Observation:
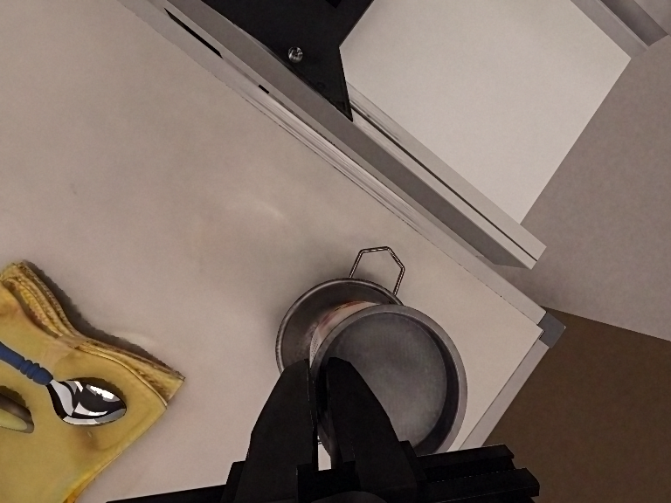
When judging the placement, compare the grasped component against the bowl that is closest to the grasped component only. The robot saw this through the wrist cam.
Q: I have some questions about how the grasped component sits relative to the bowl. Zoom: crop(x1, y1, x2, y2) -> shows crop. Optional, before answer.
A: crop(250, 250, 500, 500)
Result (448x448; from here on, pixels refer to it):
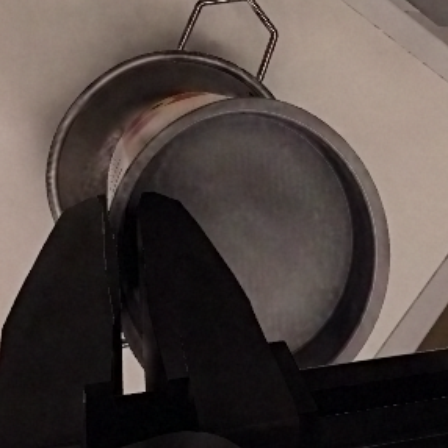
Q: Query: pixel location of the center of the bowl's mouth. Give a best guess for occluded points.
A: (175, 176)
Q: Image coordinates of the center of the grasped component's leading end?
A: (196, 182)
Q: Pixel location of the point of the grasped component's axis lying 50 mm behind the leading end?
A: (243, 237)
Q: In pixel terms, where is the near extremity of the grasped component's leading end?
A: (166, 97)
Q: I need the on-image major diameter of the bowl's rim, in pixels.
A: 234 px
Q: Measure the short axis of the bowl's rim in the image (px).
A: 222 px
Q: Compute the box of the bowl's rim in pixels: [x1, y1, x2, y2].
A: [57, 62, 287, 290]
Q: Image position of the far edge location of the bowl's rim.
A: (211, 282)
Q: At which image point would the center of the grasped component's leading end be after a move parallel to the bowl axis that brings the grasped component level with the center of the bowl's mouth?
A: (190, 166)
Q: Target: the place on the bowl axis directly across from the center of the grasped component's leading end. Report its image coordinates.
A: (180, 192)
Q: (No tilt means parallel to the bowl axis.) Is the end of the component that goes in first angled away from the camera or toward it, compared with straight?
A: away
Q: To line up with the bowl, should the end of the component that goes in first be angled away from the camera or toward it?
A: toward
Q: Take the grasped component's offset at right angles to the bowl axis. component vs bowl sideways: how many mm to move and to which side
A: 7 mm, left
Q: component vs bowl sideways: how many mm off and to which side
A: 7 mm, right
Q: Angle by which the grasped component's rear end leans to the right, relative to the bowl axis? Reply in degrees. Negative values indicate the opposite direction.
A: 6
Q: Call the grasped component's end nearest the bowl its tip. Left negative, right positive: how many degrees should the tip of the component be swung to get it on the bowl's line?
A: 6°
